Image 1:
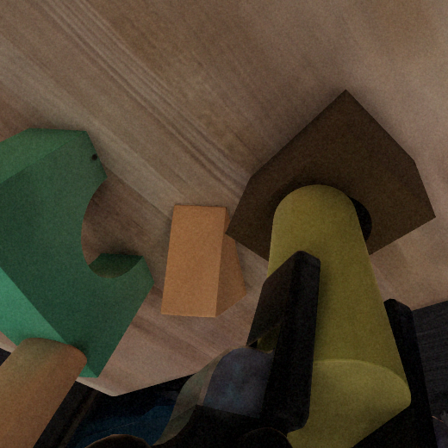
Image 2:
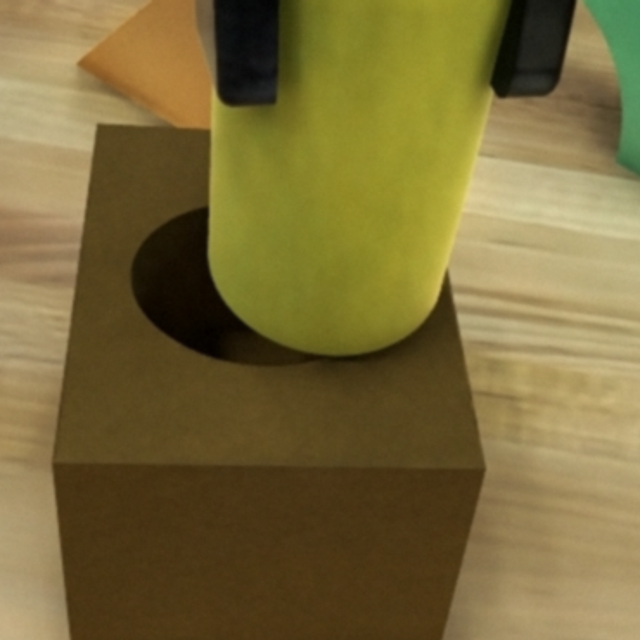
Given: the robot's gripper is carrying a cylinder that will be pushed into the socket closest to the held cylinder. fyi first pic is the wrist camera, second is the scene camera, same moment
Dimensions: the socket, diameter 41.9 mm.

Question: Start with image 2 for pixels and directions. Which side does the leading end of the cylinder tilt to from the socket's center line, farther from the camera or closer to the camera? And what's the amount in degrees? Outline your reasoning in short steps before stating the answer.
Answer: If it were straight, the cylinder would be seen about 52° from end-on
It's seen about 41° from end-on
Its tail end leans 52 - 41 = 11° closer to the camera, so its leading end points farther from the camera
Answer: 11° farther

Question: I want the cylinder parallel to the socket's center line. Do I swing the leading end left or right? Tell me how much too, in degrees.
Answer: 2° right

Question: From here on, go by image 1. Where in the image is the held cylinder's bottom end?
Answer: (315, 221)

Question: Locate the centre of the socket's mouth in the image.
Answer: (329, 226)

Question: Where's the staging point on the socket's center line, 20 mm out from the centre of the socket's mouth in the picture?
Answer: (327, 259)

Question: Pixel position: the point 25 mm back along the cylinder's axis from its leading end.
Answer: (318, 259)

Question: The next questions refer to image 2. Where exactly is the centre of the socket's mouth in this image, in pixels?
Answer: (259, 278)

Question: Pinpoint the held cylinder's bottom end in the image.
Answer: (327, 260)

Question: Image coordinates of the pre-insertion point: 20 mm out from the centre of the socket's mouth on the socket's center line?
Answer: (265, 176)

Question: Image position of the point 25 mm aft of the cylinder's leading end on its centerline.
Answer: (346, 147)

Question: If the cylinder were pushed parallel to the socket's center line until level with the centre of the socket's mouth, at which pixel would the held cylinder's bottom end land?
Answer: (324, 285)

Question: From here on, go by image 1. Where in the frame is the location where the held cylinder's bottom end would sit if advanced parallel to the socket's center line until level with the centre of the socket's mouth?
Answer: (315, 213)

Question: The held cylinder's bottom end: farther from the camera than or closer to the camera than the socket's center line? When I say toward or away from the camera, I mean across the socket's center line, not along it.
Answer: closer

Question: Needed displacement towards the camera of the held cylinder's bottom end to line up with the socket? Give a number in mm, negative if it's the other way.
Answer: -8.0

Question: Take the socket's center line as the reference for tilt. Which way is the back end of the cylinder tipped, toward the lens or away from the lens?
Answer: Toward the lens
